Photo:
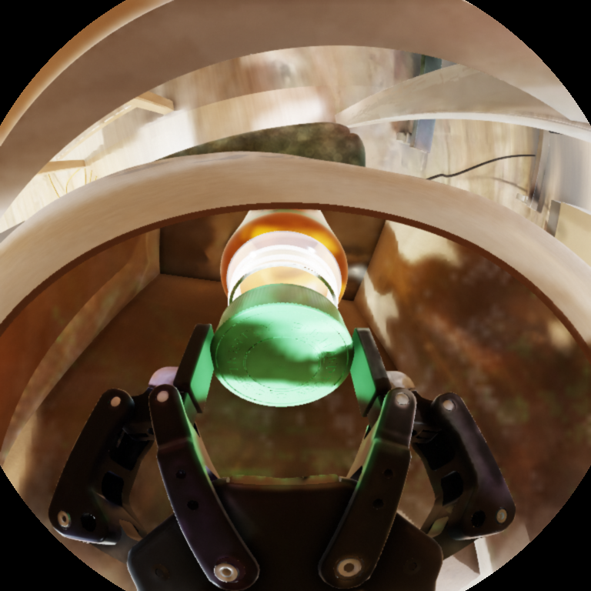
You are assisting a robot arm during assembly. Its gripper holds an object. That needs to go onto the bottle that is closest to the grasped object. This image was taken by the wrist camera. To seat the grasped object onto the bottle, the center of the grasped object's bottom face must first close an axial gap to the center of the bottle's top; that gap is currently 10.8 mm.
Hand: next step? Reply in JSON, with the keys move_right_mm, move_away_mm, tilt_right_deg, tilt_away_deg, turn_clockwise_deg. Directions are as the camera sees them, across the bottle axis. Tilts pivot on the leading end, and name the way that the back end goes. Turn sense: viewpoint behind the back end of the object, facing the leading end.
{"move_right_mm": 0.4, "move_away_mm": -9.8, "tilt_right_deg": -1, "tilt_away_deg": 3, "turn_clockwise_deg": 0}

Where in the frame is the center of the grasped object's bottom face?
(281, 340)

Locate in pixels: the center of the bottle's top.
(282, 314)

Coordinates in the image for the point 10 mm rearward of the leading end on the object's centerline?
(281, 353)

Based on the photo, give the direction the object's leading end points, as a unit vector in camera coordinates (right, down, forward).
[-0.06, -0.49, 0.87]

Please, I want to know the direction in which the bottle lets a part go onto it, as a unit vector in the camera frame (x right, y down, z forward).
[-0.03, -0.53, 0.85]

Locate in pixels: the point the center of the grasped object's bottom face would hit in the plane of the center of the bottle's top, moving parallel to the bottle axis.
(281, 328)
